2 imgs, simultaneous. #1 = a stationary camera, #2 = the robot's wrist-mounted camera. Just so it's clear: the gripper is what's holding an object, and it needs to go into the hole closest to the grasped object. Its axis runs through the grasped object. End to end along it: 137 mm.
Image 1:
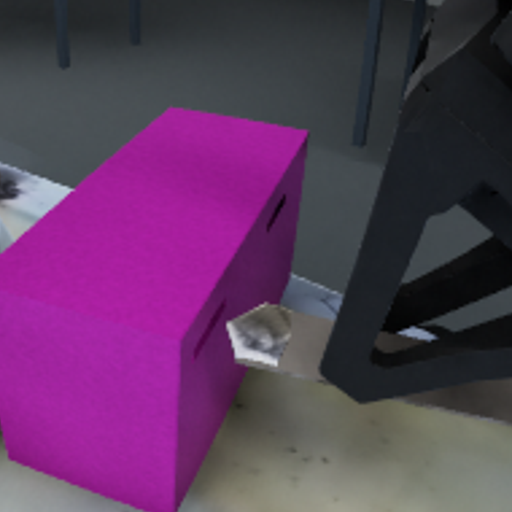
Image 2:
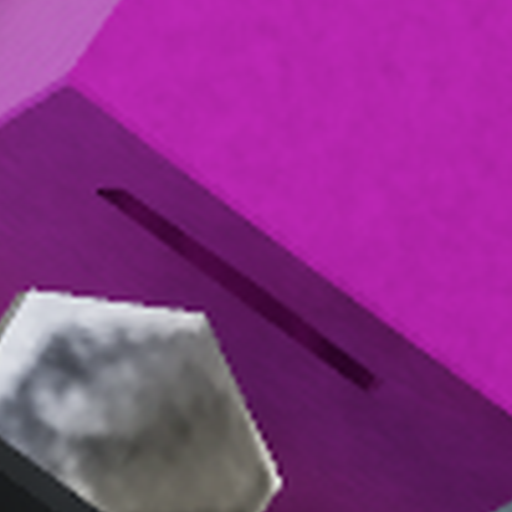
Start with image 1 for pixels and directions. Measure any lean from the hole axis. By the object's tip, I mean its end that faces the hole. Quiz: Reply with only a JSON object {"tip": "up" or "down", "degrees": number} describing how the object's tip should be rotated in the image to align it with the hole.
{"tip": "up", "degrees": 2}
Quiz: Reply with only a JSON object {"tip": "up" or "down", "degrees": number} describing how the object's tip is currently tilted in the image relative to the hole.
{"tip": "down", "degrees": 2}
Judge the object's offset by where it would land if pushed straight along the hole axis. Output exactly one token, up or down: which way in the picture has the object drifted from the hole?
up
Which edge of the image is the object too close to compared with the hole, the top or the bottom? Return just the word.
top
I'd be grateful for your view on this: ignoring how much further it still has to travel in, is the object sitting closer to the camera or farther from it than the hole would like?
closer
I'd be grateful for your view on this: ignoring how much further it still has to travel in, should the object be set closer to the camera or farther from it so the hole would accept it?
farther
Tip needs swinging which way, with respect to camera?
Toward the camera.
